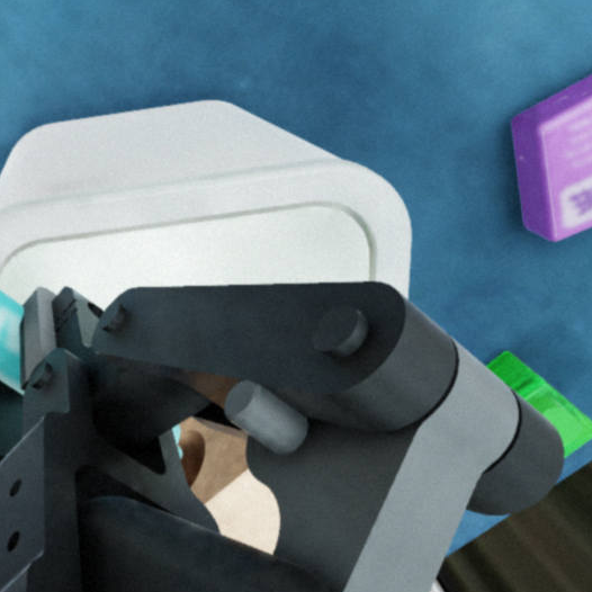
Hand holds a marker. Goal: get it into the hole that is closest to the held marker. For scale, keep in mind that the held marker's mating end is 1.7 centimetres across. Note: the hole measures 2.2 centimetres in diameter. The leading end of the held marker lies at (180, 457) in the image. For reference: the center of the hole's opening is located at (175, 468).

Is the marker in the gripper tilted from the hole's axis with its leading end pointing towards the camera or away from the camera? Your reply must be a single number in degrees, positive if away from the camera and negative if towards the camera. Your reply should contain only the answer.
3

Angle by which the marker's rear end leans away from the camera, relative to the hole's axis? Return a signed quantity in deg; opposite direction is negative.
-3

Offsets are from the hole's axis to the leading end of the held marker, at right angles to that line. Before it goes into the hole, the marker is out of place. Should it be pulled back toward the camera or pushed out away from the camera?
Pushed out
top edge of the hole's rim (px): (197, 430)
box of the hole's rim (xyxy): [146, 429, 205, 509]
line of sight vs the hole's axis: 61 degrees
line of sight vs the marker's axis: 59 degrees
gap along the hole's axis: 0.001 m
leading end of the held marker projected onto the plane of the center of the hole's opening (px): (184, 459)
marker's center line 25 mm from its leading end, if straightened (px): (101, 406)
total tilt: 3 degrees
